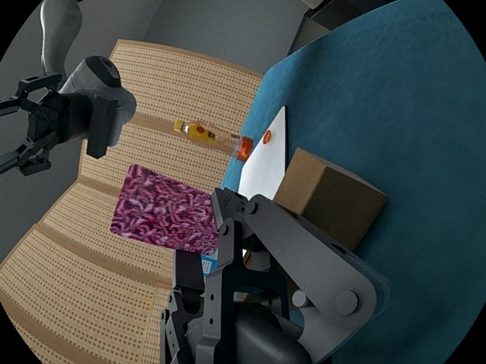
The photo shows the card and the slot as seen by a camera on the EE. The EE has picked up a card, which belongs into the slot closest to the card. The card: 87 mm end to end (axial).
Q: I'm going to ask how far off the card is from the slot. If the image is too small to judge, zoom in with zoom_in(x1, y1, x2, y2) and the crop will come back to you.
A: zoom_in(30, 124, 270, 364)
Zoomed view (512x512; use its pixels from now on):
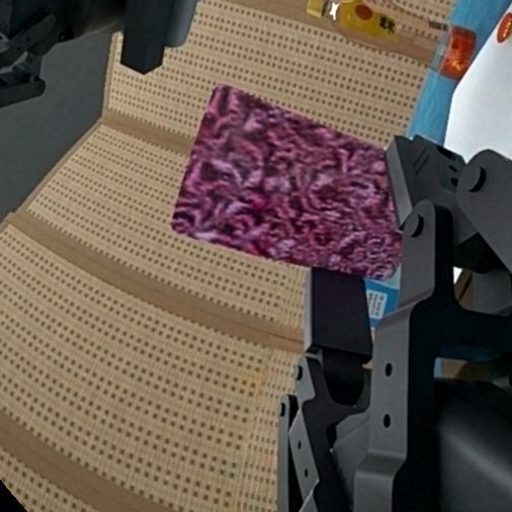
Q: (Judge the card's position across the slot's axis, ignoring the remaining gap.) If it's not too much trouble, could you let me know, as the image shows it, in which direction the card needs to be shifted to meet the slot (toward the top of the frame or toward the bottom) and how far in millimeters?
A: Toward the bottom of the frame, 2.0 mm
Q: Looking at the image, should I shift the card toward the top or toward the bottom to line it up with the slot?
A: Shift it toward the bottom of the image.
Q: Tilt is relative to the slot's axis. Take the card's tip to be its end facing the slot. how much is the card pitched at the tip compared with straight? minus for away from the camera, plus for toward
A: -23°
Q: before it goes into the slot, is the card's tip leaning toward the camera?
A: no
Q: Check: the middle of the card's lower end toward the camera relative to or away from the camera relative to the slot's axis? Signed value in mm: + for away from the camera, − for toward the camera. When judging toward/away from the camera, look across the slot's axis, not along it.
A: 27.9
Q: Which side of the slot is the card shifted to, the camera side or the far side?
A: The far side, 27.9 mm.
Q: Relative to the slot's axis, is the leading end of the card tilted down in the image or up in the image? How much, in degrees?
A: 1° up
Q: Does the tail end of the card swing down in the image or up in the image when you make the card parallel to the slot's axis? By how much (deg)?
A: 1° up
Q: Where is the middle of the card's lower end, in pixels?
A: (424, 233)
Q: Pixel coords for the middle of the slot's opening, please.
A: (483, 253)
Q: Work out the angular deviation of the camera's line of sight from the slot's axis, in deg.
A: 69
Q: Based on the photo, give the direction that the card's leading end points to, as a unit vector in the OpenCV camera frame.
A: [0.75, 0.35, 0.57]
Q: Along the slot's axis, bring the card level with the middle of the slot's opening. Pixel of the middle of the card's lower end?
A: (459, 242)
